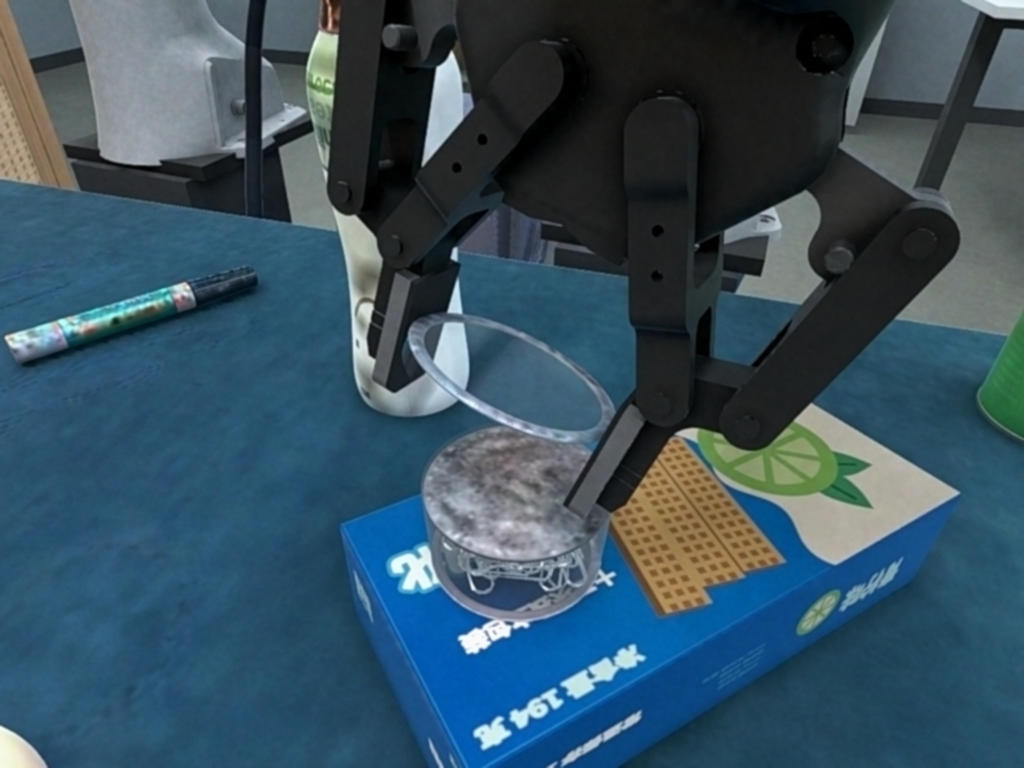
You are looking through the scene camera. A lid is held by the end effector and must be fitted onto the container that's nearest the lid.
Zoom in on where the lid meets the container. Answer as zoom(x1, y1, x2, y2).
zoom(270, 220, 710, 660)
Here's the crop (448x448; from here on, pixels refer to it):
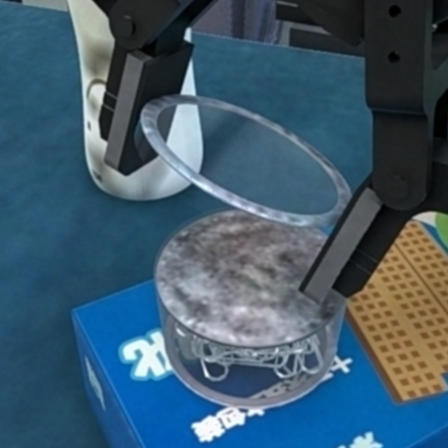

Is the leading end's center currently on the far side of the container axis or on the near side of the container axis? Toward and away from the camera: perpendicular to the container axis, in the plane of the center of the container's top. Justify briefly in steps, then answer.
Leading end at (241, 172), container at (252, 270)
Gap along the axis ≈ 35.5 mm
Pushed straight on, it lands at (239, 267)
Its miss has a component of 1.9 px to the far side
Scale that way ≈ 2.39 px/mm
Offset = 1.9 / 2.39 = 0.8 mm
Answer: Far side

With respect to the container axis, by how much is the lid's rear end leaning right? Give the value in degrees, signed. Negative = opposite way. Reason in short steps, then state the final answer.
Leading end at (241, 172)
10 mm back along its center line: (257, 140)
If it were straight, that would be at (242, 141)
The difference has a component of 15.0 px right
At about 3.84 px/mm, that's 15.0 / 3.84 = 3.9 mm
Its rear end leans asin(3.9 / 10) = 23° that way, so its leading end points left
Answer: 23

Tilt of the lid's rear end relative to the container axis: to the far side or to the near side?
Far side

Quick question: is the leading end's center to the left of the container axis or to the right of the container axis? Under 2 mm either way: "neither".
Left

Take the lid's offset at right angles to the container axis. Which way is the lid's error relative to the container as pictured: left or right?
Left

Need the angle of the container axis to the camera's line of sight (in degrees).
45

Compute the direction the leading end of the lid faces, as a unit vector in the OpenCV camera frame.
[-0.41, 0.82, 0.40]
